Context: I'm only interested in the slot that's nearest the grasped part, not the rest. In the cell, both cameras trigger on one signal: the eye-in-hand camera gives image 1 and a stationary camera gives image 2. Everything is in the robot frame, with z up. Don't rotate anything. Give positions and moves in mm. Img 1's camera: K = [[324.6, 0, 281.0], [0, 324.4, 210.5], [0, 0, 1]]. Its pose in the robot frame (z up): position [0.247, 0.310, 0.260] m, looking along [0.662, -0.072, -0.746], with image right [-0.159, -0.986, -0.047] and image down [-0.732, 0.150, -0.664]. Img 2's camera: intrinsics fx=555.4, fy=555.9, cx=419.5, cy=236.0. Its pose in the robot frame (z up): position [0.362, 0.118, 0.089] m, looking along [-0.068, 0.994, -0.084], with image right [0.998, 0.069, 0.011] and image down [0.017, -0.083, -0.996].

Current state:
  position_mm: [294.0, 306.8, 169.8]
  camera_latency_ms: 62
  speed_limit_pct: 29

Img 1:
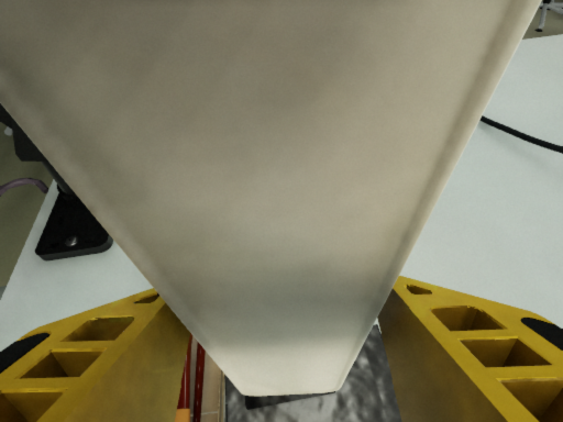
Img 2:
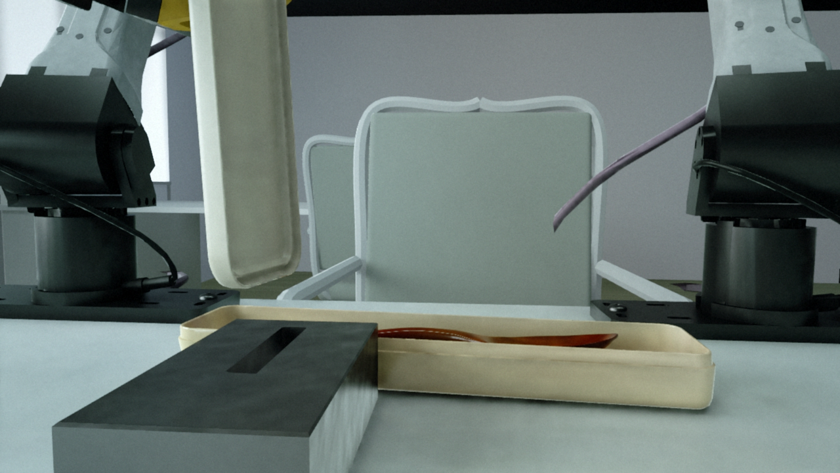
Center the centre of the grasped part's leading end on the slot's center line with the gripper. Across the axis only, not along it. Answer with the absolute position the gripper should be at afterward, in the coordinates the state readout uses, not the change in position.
[296.8, 306.9, 169.8]
